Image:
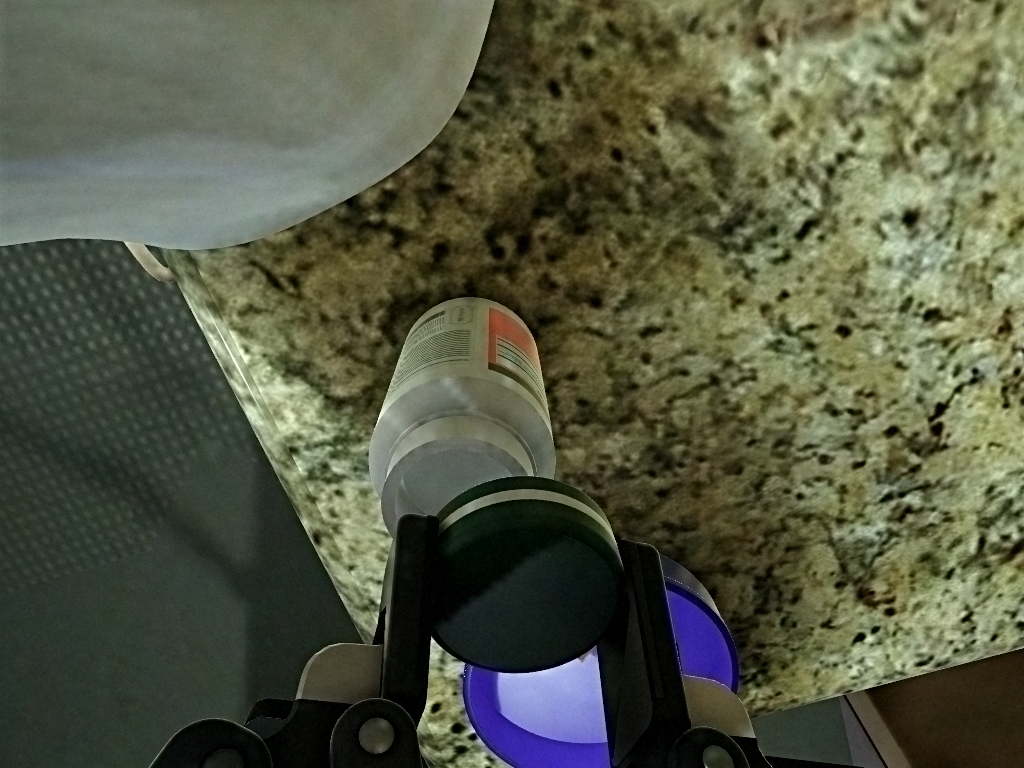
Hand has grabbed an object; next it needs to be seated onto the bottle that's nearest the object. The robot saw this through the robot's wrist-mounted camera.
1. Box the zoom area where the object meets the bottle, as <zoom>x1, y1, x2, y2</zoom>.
<zoom>300, 340, 700, 740</zoom>
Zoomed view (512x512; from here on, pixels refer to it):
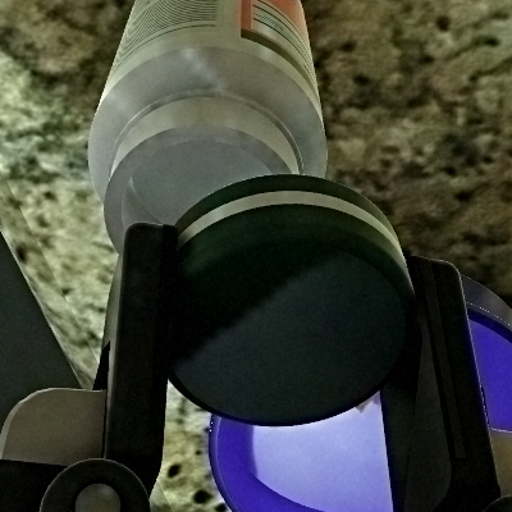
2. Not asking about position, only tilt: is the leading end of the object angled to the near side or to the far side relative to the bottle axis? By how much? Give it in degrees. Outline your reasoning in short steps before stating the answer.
If it were straight, the object would be seen about 35° from end-on
It's seen about 41° from end-on
Its rear end leans 41 - 35 = 6° to the far side, so its leading end points to the near side
Final answer: near side, 6°
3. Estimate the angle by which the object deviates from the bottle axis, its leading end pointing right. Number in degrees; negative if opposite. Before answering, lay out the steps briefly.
Leading end at (279, 274)
10 mm back along its center line: (284, 319)
If it were straight, that would be at (281, 313)
The difference has a component of 3.8 px right
At about 6.64 px/mm, that's 3.8 / 6.64 = 0.6 mm
Its rear end leans asin(0.6 / 10) = 3° that way, so its leading end points left
Final answer: -3
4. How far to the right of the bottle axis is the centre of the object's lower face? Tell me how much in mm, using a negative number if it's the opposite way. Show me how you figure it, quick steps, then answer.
Leading end at (279, 274), bottle at (203, 213)
Gap along the axis ≈ 27.5 mm
Pushed straight on, it lands at (274, 187)
Its miss has a component of 70.5 px right
Scale that way ≈ 5.31 px/mm
Offset = 70.5 / 5.31 = 13.3 mm
Final answer: +13.3
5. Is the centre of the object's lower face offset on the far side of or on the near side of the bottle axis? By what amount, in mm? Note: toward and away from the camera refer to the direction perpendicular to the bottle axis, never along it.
near side, 5.7 mm
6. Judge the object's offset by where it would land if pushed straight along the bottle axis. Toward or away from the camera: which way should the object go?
Away from the camera
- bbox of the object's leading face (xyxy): [154, 172, 401, 364]
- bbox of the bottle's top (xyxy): [102, 123, 302, 296]
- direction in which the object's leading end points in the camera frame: [-0.08, -0.47, 0.88]
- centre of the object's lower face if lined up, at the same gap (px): (196, 303)
